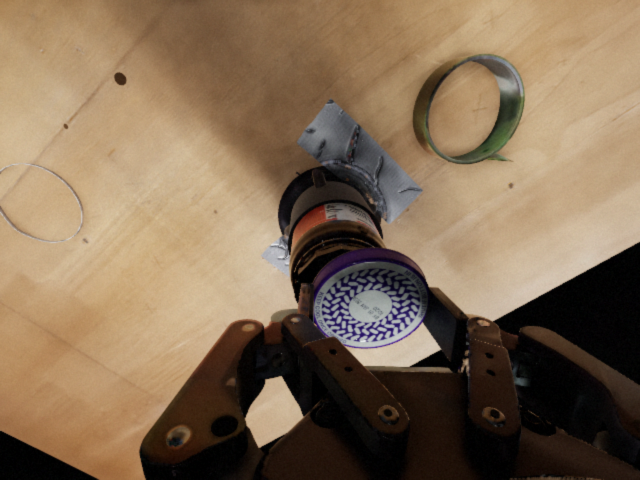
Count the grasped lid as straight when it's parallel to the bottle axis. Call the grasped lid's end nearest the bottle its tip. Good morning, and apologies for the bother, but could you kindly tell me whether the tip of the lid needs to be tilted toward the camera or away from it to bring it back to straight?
Away

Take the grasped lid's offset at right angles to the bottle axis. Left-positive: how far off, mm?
-13 mm

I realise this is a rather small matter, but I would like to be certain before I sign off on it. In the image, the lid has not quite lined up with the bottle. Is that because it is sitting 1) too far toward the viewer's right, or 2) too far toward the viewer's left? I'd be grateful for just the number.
1

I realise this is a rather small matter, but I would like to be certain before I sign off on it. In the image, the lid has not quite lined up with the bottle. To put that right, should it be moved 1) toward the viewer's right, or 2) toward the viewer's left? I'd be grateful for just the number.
2
